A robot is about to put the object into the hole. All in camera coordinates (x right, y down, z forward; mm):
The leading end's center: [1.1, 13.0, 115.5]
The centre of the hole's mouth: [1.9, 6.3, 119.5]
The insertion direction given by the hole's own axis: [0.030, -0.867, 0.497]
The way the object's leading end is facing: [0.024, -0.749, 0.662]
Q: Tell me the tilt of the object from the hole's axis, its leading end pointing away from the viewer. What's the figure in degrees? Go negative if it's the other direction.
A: 12
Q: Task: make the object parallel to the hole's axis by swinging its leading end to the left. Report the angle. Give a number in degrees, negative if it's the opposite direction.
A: 0
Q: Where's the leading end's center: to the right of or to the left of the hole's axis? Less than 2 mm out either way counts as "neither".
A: neither
